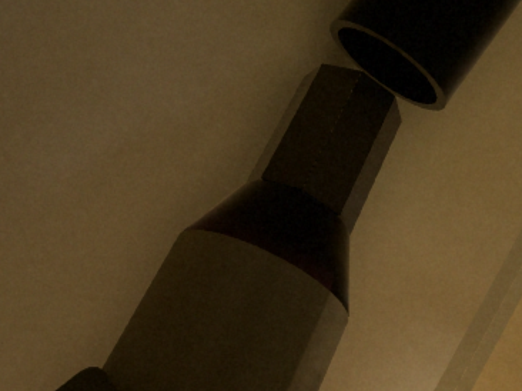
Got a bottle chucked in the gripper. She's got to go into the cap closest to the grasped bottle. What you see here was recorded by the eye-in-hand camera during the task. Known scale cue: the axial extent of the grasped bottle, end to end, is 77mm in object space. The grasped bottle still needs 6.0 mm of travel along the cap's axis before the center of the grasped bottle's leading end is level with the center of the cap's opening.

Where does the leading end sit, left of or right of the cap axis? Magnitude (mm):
Left, 1.2 mm
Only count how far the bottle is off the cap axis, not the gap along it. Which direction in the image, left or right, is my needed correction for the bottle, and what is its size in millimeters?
Right, 1.2 mm
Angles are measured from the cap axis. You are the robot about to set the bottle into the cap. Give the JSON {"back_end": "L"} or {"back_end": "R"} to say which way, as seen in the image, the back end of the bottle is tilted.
{"back_end": "R"}
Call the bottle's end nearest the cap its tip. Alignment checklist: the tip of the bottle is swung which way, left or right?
left
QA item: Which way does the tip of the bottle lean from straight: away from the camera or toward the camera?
The tip leans 18° away from the camera.
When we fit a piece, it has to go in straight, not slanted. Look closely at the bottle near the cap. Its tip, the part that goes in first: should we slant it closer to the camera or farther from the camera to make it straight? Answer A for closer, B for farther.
A
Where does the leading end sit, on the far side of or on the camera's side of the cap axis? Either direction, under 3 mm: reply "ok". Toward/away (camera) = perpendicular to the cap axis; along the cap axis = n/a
Far side
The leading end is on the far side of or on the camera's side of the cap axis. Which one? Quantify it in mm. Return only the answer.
Far side, 4.8 mm
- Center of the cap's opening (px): (386, 66)
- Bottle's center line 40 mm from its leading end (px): (233, 336)
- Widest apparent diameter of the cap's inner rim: 119 px
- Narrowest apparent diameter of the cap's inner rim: 35 px
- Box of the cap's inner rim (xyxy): [338, 27, 437, 104]
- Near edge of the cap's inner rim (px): (398, 51)
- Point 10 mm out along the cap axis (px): (347, 119)
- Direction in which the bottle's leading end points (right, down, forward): [0.41, -0.78, 0.47]
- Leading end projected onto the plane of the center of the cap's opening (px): (374, 69)
